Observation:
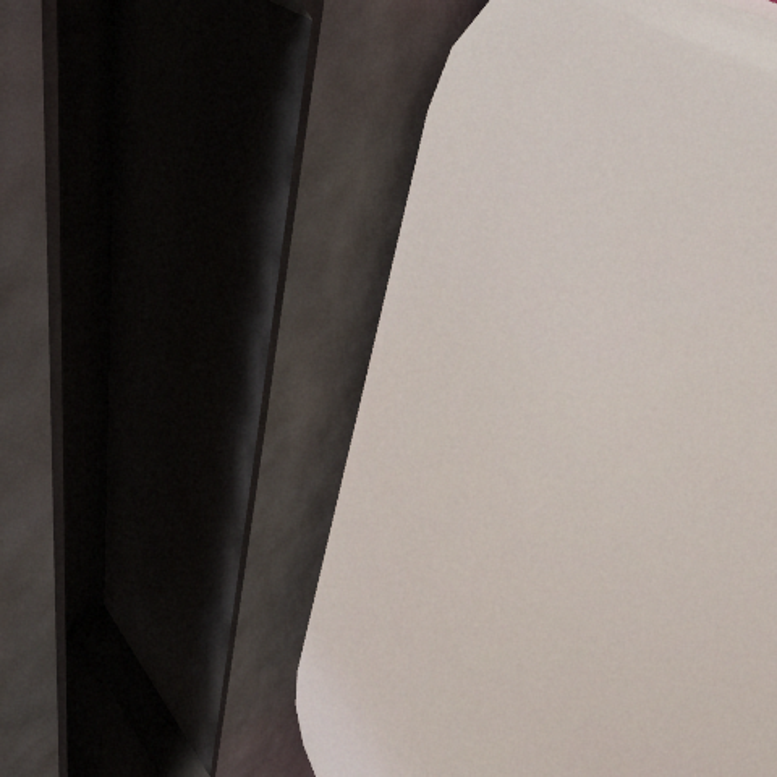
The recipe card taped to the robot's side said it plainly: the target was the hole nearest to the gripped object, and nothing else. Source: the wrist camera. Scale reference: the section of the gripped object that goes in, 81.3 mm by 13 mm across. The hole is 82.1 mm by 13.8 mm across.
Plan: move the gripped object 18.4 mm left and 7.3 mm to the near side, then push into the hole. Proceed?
Yes. It's already straight, so go ahead.
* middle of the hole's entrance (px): (164, 531)
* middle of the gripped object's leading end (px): (387, 431)
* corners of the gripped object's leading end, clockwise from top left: (431, 24), (536, 51), (363, 653), (282, 697)
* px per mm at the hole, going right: 14.3
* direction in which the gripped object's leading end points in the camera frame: [-0.69, -0.52, 0.50]
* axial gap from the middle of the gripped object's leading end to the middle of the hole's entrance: 1.6 mm
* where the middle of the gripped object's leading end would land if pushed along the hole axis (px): (376, 422)
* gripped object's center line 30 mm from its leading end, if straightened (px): (643, 660)
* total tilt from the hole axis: 0.8°
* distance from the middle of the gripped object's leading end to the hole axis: 19.8 mm
